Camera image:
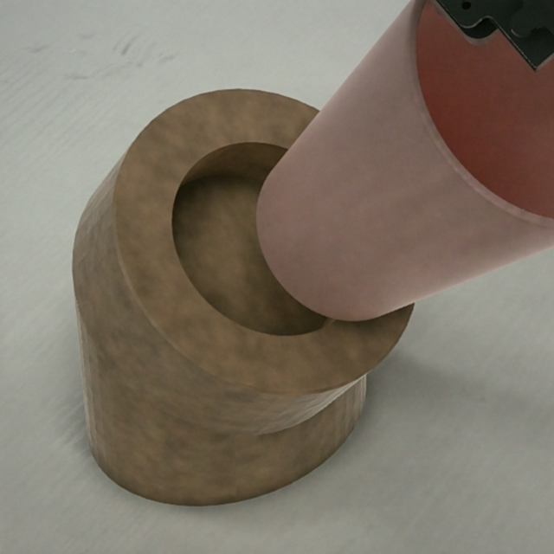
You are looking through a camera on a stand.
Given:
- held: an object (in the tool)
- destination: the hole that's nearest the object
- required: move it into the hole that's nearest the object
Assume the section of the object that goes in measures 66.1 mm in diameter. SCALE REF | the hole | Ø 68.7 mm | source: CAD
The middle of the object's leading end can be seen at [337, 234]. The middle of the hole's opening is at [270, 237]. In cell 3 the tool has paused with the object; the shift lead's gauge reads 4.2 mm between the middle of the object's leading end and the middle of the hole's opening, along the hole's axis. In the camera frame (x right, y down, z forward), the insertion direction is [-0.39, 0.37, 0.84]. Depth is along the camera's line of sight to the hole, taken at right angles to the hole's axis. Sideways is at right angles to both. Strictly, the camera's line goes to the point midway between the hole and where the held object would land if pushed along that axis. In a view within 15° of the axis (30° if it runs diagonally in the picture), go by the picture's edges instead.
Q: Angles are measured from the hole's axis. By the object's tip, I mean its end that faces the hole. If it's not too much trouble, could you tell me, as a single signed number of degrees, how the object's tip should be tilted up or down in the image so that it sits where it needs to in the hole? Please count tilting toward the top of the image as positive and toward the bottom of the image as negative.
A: -4.0°

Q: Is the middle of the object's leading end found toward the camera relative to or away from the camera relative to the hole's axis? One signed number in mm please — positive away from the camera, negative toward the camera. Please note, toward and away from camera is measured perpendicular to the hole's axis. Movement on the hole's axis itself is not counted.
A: 16.9

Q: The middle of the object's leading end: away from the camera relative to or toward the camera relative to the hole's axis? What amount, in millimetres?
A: away, 16.9 mm

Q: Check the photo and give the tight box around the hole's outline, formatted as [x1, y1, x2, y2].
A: [172, 142, 365, 335]

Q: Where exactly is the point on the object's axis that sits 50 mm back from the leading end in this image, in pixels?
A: [411, 180]
